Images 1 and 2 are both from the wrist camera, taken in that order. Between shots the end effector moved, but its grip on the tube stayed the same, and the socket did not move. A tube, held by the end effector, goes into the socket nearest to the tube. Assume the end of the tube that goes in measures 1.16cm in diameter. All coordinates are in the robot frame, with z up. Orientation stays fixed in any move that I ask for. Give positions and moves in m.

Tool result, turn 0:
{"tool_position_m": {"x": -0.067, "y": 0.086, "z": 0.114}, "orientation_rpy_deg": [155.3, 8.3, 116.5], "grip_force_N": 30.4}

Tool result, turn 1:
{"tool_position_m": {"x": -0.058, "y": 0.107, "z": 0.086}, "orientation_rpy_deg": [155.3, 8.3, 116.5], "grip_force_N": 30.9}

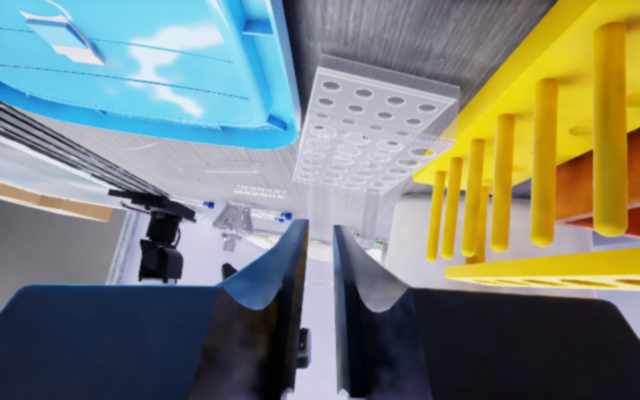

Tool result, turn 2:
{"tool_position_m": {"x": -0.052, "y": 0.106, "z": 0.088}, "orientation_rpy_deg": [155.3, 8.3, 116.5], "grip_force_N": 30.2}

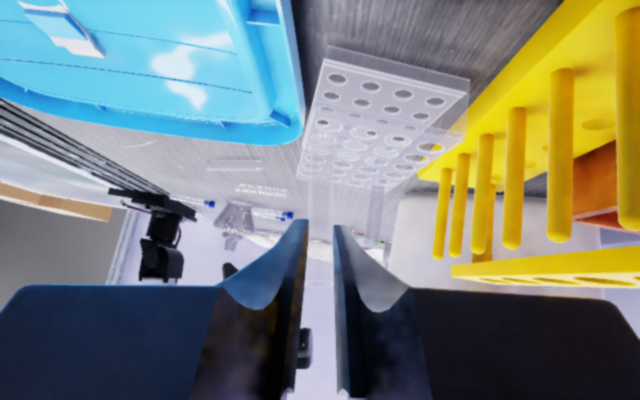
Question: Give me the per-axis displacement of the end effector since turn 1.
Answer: {"x": 0.006, "y": -0.001, "z": 0.002}
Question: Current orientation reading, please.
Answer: [155.3, 8.3, 116.5]
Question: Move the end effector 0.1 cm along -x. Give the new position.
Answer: {"x": -0.053, "y": 0.106, "z": 0.088}
